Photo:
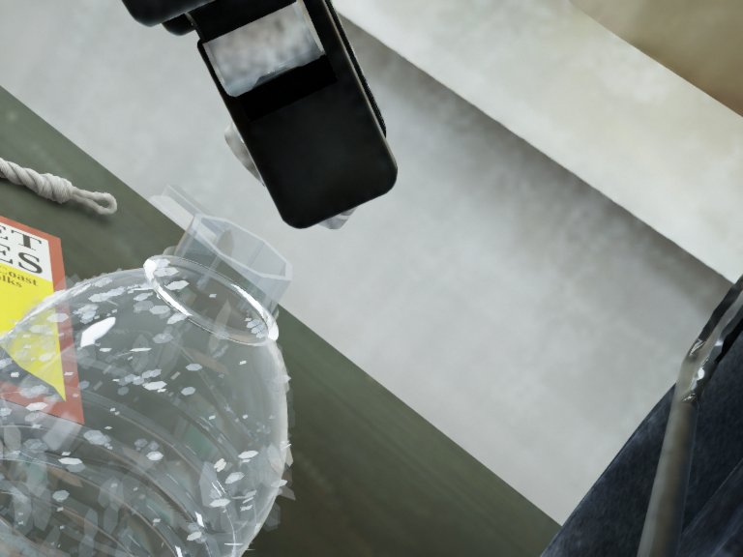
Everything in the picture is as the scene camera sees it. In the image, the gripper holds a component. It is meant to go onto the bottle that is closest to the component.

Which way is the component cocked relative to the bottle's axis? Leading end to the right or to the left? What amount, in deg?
left, 9.1°

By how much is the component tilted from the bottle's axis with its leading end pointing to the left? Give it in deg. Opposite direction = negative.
9.1

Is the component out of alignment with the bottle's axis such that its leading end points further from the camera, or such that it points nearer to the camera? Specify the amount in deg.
nearer, 0.9°

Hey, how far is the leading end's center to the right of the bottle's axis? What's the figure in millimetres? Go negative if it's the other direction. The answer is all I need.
-0.1
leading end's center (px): [283, 179]
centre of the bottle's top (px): [243, 246]
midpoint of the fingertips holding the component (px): [342, 181]
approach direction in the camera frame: [-0.52, 0.81, 0.27]
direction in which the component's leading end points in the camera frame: [-0.65, 0.73, 0.24]
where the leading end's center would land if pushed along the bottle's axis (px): [243, 246]
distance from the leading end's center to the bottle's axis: 0.2 mm
